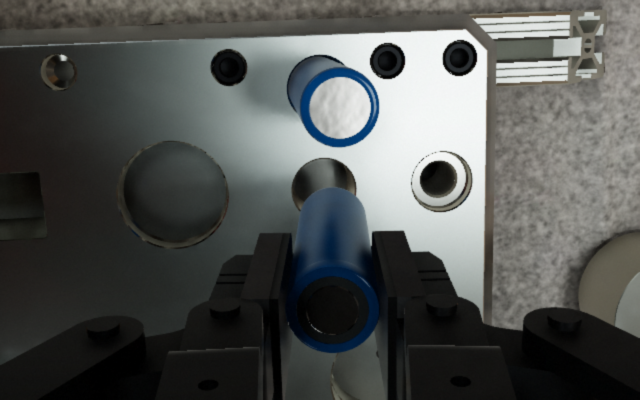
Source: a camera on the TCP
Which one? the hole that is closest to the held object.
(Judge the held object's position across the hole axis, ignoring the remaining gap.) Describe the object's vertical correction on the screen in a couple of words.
Move it up
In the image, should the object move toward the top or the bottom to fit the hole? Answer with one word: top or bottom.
top
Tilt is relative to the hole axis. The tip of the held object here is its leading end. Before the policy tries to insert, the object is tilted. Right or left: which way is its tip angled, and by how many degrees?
Right, 6 degrees
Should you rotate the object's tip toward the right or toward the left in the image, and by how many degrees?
Toward the left, 6°
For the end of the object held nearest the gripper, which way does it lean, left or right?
left
